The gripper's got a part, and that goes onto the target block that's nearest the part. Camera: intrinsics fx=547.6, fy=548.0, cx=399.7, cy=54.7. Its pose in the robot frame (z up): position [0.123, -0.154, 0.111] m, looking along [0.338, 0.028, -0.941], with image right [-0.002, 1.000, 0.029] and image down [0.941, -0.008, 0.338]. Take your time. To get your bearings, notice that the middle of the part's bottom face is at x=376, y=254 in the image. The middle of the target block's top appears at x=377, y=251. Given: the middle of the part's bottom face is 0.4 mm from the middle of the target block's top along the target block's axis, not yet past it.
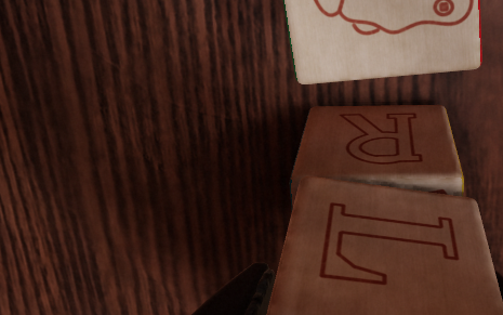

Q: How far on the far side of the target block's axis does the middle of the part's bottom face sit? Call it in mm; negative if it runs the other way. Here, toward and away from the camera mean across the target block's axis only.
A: 0
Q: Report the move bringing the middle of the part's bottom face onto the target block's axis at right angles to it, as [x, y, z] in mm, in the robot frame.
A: [-0.1, 0.2, 0.0]
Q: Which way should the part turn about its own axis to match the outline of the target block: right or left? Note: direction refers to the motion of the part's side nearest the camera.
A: Left
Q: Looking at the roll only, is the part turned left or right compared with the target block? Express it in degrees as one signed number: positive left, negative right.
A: -10
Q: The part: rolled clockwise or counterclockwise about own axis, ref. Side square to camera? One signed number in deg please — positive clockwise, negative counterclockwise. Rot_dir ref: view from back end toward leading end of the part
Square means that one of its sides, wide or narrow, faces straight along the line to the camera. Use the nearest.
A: 8
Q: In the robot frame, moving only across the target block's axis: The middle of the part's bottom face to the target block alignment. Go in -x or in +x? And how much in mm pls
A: 0 mm
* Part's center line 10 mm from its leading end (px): x=375, y=298
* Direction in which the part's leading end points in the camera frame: [-0.03, -0.36, 0.93]
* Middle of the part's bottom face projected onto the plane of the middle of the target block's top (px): x=376, y=252
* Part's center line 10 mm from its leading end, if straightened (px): x=375, y=297
